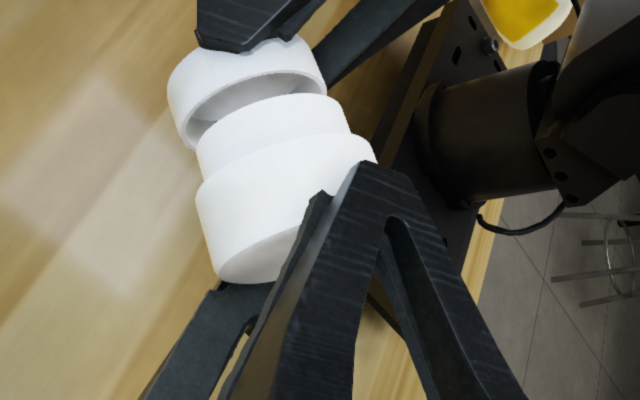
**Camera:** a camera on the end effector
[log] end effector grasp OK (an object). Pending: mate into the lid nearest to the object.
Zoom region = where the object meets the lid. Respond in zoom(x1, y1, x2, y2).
zoom(10, 0, 380, 370)
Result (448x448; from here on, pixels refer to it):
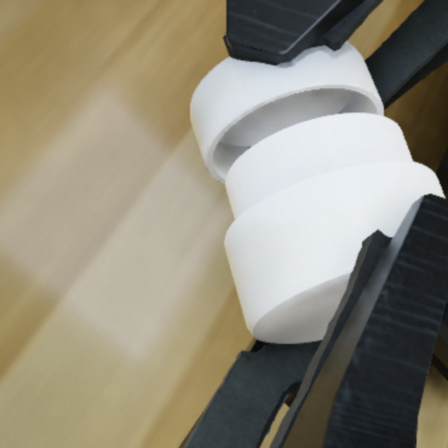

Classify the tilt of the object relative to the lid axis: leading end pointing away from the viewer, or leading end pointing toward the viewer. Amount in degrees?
1° toward

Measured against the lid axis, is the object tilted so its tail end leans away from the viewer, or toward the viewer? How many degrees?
1° away

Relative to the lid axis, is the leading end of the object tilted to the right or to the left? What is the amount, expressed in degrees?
2° right

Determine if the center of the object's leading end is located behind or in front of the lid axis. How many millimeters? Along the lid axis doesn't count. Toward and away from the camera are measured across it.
14.5 mm in front

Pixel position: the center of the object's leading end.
(315, 163)

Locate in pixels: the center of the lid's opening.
(296, 141)

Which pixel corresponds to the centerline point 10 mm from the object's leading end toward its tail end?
(334, 220)

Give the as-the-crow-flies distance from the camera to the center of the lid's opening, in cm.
14.3 cm

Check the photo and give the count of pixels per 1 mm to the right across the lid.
5.6

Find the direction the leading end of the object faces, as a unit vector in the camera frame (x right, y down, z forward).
[-0.31, -0.90, 0.31]

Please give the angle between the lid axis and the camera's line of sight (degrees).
62

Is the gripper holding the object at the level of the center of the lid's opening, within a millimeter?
no

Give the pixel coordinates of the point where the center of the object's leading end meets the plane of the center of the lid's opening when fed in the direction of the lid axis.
(290, 97)

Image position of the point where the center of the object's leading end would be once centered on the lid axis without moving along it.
(319, 202)

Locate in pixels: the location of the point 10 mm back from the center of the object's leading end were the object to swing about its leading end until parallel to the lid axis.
(336, 219)

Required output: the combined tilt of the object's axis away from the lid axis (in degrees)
3
